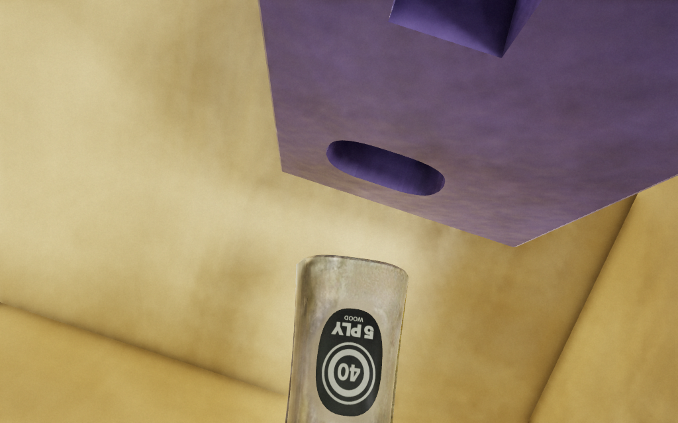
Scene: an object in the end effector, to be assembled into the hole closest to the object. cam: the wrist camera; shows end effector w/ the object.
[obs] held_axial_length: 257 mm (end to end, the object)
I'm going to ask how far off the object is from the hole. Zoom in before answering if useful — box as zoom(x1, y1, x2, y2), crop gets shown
zoom(150, 0, 550, 400)
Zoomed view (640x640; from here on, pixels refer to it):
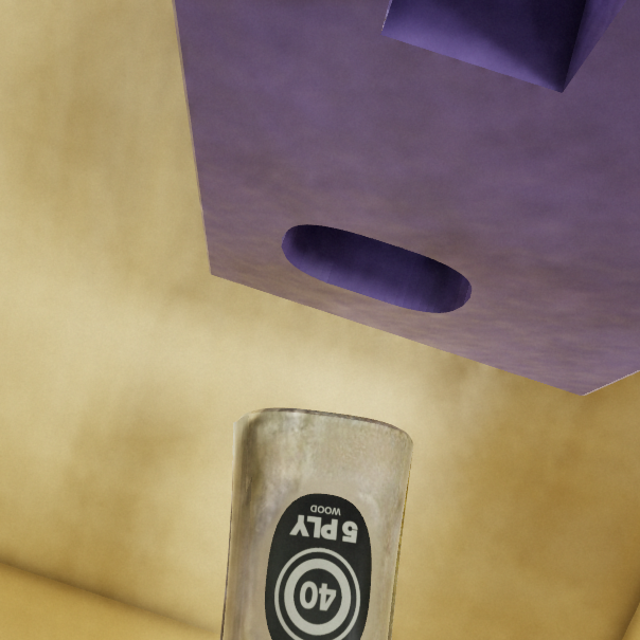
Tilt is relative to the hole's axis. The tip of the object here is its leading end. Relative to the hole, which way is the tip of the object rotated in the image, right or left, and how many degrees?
Left, 10 degrees
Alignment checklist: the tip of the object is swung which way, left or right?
left
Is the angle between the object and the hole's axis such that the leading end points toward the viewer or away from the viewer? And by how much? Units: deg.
15° away
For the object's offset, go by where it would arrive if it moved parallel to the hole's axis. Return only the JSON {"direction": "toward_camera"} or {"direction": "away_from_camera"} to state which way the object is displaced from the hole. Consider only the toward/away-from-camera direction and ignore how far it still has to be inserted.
{"direction": "away_from_camera"}
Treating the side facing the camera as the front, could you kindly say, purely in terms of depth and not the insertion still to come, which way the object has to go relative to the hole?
Toward the front
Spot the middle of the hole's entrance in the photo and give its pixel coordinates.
(374, 271)
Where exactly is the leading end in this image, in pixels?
(323, 434)
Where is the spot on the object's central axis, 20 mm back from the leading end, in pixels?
(310, 540)
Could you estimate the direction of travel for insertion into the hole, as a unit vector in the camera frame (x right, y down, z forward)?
[0.31, -0.91, 0.27]
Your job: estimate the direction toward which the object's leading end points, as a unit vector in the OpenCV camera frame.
[0.12, -0.85, 0.50]
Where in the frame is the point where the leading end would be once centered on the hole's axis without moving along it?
(324, 430)
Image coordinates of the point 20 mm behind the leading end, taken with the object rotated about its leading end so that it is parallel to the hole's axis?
(289, 539)
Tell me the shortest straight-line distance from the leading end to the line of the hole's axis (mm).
5
